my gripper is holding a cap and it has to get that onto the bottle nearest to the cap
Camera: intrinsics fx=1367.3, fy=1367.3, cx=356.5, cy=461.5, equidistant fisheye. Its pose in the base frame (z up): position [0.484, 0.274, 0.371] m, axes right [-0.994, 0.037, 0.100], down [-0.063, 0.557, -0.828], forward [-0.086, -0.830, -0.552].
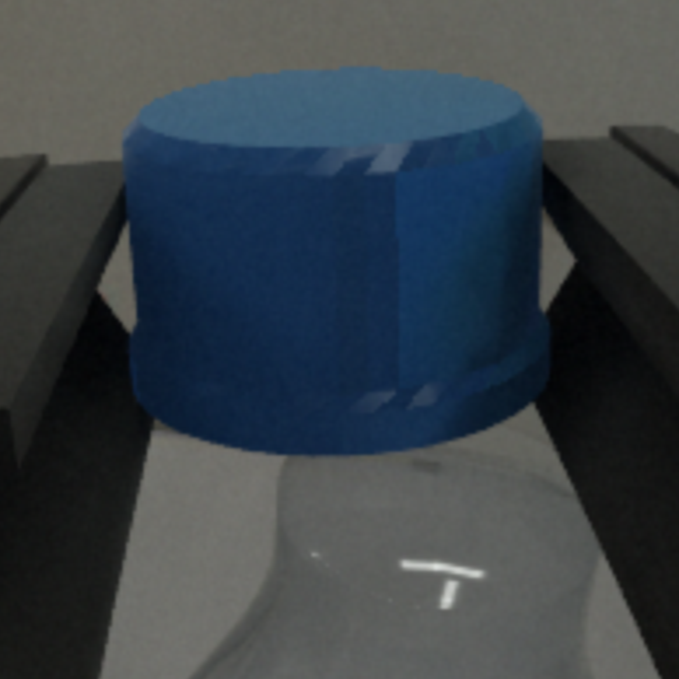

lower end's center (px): (340, 364)
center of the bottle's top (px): (443, 500)
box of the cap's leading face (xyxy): [132, 292, 549, 458]
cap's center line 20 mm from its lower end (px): (331, 113)
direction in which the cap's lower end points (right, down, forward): [0.03, 0.89, 0.45]
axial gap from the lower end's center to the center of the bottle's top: 0.007 m
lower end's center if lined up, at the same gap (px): (457, 419)
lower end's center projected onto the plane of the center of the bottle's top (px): (331, 443)
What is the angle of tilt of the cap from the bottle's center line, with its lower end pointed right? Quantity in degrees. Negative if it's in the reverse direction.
8.0
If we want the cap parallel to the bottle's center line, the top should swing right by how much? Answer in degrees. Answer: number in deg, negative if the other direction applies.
8.0
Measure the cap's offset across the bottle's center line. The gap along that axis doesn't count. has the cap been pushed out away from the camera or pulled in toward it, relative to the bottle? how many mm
pushed out away from the camera, 6 mm
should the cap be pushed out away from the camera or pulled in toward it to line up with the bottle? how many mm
pulled in toward the camera, 6 mm
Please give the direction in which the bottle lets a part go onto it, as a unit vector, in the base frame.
[0.00, 0.00, -1.00]
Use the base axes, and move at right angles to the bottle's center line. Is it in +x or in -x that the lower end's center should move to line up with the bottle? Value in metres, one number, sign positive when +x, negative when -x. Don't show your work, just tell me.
-0.009
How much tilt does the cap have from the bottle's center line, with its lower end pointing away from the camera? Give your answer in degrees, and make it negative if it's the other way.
-6.0
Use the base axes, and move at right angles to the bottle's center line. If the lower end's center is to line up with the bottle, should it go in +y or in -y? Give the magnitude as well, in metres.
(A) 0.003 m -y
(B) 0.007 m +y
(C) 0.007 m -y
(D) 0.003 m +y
B
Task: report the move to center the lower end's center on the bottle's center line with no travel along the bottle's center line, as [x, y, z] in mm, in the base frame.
[-8.6, 7.1, 0.0]
